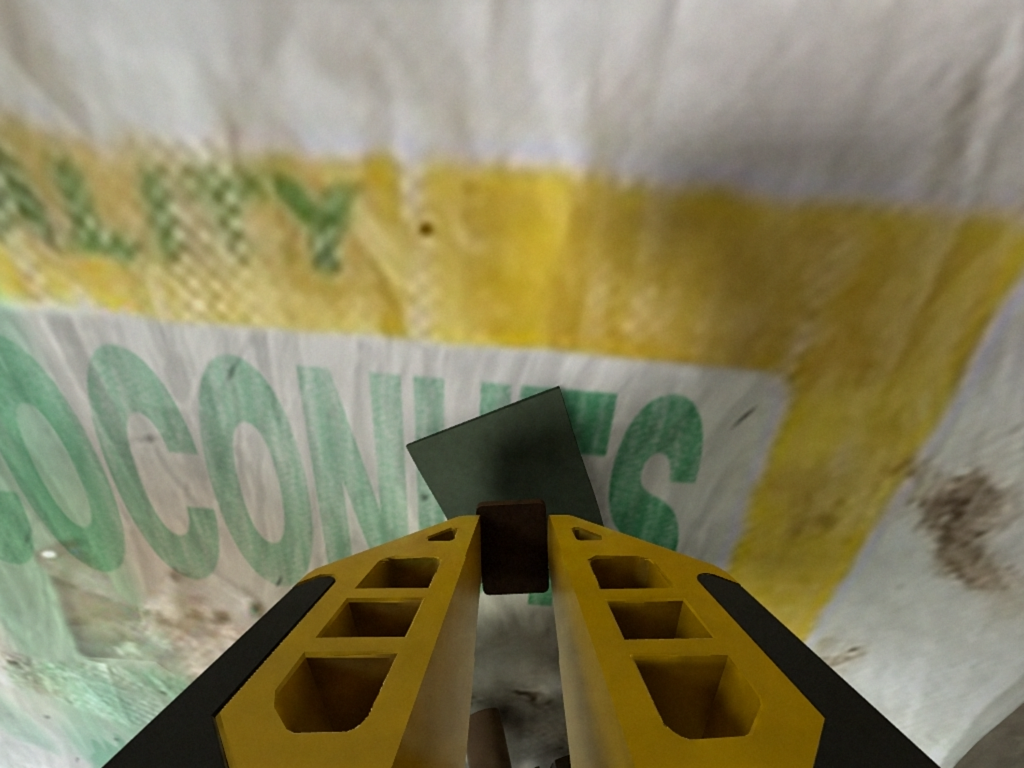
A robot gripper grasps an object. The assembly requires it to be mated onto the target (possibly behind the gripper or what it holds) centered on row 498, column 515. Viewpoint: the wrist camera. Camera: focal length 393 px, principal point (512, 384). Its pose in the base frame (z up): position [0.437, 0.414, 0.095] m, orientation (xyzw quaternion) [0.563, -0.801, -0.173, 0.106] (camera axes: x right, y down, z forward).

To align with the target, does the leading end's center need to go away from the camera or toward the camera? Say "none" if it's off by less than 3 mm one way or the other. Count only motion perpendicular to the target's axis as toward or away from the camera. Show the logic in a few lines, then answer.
Leading end at (513, 545), target at (515, 498)
Gap along the axis ≈ 24.1 mm
Pushed straight on, it lands at (515, 482)
Its miss has a component of 15.8 px toward the camera
Scale that way ≈ 2.73 px/mm
Offset = 15.8 / 2.73 = 5.8 mm
Final answer: Away
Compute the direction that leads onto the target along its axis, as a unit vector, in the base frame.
[0.00, 0.00, -1.00]
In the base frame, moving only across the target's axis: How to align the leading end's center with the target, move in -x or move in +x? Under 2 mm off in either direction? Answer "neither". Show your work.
Move right ≈ 0.1 mm, along [-0.36, -0.93, 0.00]
Move away from the camera ≈ 5.8 mm, along [-0.93, 0.36, 0.00]
x: 0.1 × -0.36 + 5.8 × -0.93 = -5.4 mm
Final answer: -x
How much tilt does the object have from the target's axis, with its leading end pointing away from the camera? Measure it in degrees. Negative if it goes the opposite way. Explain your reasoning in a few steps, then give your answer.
If it were straight, the object would be seen about 46° from end-on
It's seen about 35° from end-on
Its rear end leans 46 - 35 = 11° toward the camera, so its leading end points away from the camera
Final answer: 11
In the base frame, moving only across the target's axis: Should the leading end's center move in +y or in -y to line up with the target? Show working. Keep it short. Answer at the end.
Move right ≈ 0.1 mm, along [-0.36, -0.93, 0.00]
Move away from the camera ≈ 5.8 mm, along [-0.93, 0.36, 0.00]
y: 0.1 × -0.93 + 5.8 × 0.36 = 2.0 mm
Final answer: +y
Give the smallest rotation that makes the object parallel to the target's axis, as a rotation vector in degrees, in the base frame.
[-5, -9, 0]
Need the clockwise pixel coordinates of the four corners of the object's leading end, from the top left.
(476, 501), (545, 498), (548, 587), (483, 590)
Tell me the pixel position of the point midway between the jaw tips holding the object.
(513, 532)
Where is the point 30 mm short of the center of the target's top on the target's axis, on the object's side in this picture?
(512, 584)
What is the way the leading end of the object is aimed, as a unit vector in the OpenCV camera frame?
[0.00, -0.22, 0.97]
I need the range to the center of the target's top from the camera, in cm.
12.3 cm
